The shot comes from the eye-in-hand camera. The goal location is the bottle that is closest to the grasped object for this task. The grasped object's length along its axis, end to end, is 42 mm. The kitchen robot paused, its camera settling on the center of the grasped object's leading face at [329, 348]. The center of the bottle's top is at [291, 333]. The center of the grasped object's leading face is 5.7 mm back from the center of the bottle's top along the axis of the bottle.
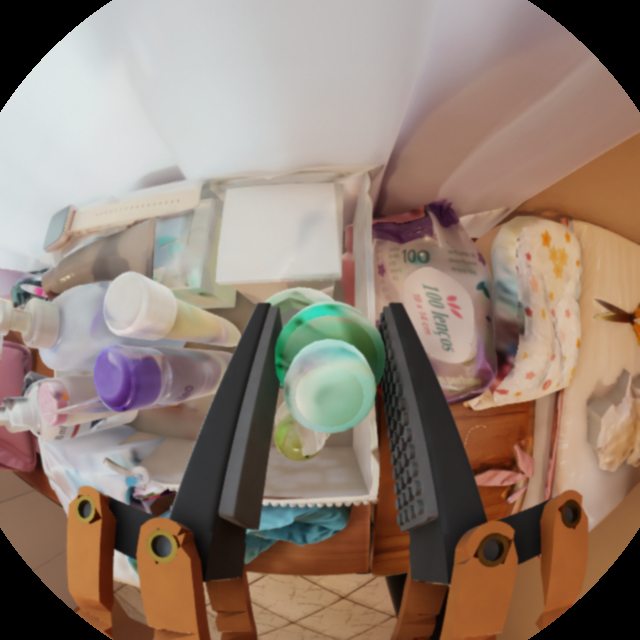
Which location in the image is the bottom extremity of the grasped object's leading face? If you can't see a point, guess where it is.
[329, 392]
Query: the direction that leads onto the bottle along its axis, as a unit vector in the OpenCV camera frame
[0.01, 0.14, 0.99]
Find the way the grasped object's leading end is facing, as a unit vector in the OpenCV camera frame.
[0.04, -0.13, 0.99]
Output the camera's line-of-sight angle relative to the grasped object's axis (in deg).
13.6°
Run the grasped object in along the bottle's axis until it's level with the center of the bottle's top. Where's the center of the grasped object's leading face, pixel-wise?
[329, 348]
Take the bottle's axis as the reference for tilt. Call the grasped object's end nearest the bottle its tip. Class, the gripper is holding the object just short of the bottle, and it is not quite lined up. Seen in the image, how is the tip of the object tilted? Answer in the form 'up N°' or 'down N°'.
up 15.4°
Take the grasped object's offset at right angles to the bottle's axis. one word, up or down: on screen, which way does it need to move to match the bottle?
up
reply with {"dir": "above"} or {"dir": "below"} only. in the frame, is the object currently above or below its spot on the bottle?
{"dir": "below"}
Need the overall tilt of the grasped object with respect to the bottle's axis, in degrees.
15.5°
